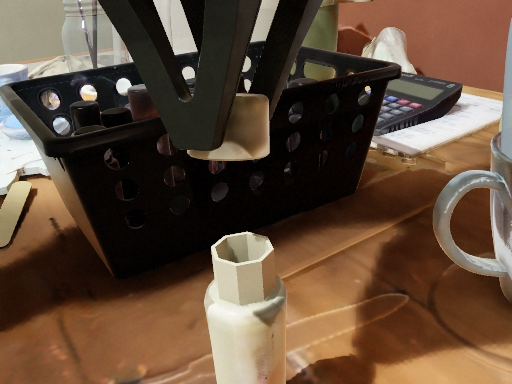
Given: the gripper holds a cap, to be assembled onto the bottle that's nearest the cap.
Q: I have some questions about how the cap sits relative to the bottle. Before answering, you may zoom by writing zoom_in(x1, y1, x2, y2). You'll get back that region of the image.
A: zoom_in(160, 90, 410, 340)
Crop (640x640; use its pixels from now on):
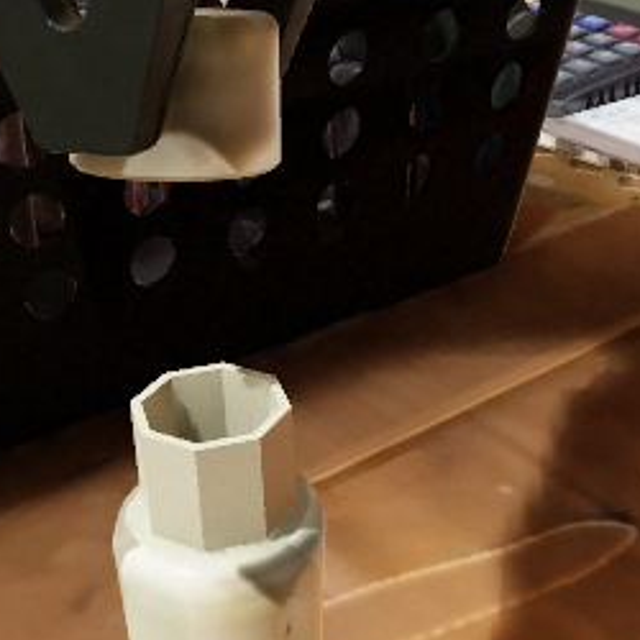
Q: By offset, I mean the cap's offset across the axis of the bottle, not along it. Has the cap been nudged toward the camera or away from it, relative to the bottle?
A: Away from it
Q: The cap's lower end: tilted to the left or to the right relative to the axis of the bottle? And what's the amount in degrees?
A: 5 deg left
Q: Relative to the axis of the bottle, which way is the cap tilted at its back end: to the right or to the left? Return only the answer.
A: right
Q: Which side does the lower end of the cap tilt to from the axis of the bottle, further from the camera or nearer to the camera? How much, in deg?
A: 14 deg nearer
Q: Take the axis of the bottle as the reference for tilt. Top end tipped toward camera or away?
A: away
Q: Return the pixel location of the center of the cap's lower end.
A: [176, 167]
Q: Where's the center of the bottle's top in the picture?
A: [210, 404]
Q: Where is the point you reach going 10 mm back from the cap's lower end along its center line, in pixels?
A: [175, 90]
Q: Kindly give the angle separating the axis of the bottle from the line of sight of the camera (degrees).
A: 58
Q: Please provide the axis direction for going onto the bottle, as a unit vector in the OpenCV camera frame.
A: [0.06, 0.90, 0.43]
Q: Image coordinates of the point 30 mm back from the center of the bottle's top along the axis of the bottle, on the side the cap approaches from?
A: [193, 204]
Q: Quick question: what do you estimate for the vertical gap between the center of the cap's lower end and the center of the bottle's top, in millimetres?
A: 33.8
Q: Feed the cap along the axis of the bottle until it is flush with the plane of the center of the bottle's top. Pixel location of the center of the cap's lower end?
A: [196, 392]
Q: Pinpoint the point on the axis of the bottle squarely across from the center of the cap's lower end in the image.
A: [191, 176]
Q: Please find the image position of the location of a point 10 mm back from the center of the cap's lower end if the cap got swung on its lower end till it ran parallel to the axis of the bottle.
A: [169, 94]
